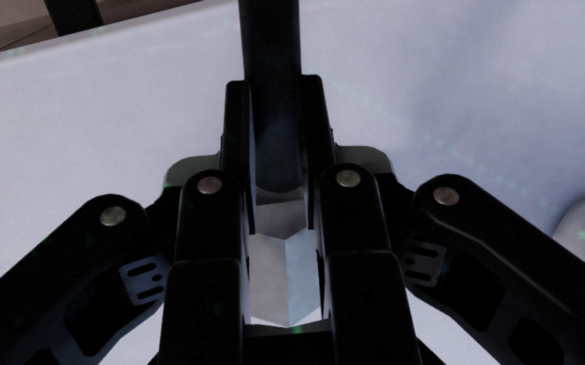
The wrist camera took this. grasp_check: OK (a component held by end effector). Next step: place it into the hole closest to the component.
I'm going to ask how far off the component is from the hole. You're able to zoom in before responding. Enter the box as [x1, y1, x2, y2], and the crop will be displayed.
[140, 40, 380, 280]
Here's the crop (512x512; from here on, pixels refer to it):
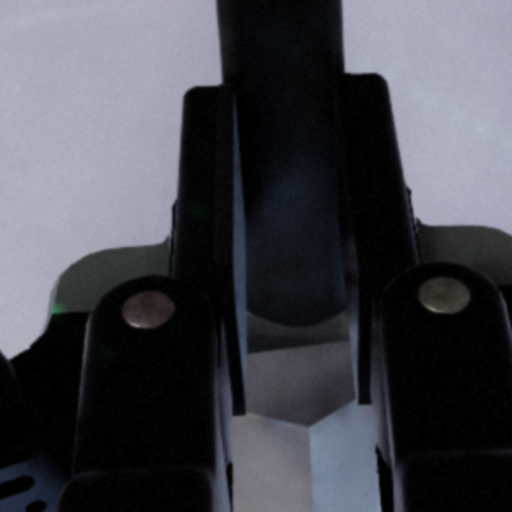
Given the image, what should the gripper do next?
Roll the component 11° anticlockwise, as seen from its rear end. Then slide it straight in.
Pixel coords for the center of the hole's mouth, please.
[287, 329]
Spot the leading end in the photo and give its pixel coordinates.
[297, 324]
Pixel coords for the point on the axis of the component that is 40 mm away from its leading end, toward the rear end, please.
[284, 76]
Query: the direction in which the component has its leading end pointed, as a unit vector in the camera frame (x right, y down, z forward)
[0.02, 0.78, 0.63]
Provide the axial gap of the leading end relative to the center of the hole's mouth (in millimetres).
2.2 mm
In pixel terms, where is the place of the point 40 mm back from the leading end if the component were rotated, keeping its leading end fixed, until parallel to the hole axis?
[282, 75]
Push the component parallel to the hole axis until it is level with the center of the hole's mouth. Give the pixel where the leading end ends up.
[297, 335]
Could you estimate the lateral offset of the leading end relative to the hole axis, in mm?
2.3 mm
